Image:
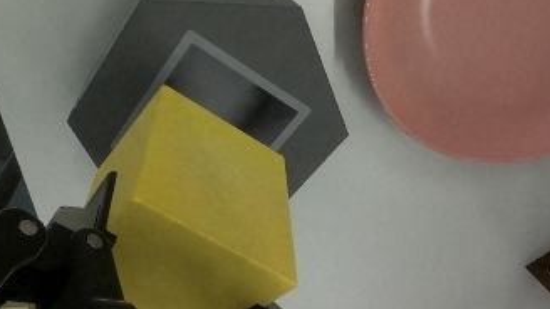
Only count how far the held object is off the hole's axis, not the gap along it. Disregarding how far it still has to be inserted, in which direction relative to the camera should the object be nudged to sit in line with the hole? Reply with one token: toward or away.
away
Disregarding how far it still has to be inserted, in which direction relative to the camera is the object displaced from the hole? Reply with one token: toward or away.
toward
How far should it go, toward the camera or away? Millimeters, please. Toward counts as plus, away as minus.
-2.6 mm
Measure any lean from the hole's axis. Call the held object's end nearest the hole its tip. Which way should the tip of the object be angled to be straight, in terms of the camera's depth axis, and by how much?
Away from the camera, 10.3°
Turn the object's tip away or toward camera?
away
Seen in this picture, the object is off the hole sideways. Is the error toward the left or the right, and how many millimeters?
Toward the left, 12.8 mm
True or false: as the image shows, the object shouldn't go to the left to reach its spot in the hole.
True
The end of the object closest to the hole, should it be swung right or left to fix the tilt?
It should be swung left.
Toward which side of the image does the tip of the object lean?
Right
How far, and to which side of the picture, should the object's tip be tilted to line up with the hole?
9.4° to the left
